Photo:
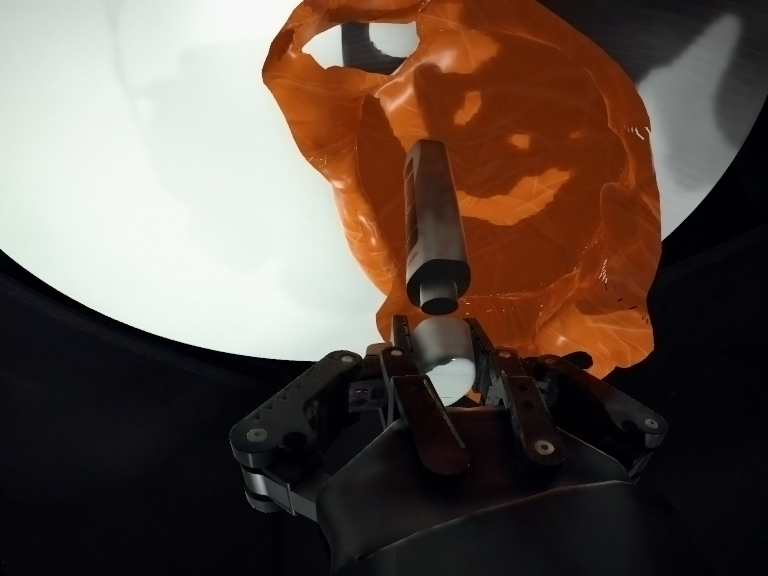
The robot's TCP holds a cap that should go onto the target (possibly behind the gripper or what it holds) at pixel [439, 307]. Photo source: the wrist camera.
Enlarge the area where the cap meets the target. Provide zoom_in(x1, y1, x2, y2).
zoom_in(340, 270, 500, 430)
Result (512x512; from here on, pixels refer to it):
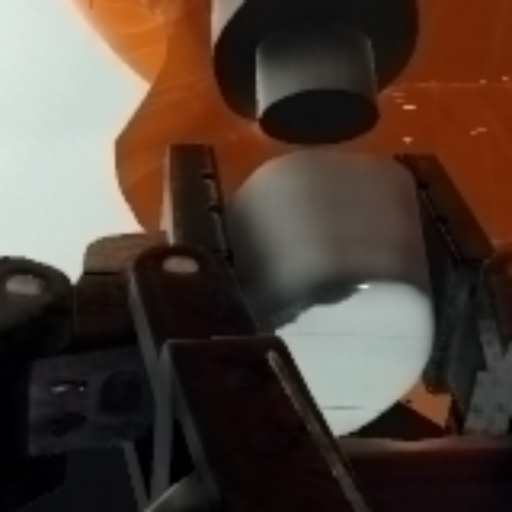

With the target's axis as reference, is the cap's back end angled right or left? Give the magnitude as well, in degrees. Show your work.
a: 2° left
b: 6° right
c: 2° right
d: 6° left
Leading end at (308, 249)
20 mm back along its center line: (319, 367)
If it were straight, that would be at (315, 379)
The difference has a component of 5.3 px right
At about 7.16 px/mm, that's 5.3 / 7.16 = 0.7 mm
Its back end leans asin(0.7 / 20) = 2° that way, so its leading end points left
=> c

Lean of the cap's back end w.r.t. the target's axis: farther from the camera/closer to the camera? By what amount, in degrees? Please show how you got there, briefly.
If it were straight, the cap would be seen about 68° from end-on
It's seen about 55° from end-on
Its back end leans 68 - 55 = 13° closer to the camera, so its leading end points farther from the camera
=> 13° closer

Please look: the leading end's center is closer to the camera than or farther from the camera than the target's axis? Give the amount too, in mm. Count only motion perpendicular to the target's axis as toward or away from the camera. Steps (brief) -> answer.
Leading end at (308, 249), target at (319, 120)
Gap along the axis ≈ 17.4 mm
Pushed straight on, it lands at (302, 145)
Its miss has a component of 24.4 px farther from the camera
Scale that way ≈ 3.04 px/mm
Offset = 24.4 / 3.04 = 8.0 mm
=> 8.0 mm farther

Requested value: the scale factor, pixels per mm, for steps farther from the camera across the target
3.2

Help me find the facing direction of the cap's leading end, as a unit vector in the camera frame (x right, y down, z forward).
[0.02, -0.70, 0.71]

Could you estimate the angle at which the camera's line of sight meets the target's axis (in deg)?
62

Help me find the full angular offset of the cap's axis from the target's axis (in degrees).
13
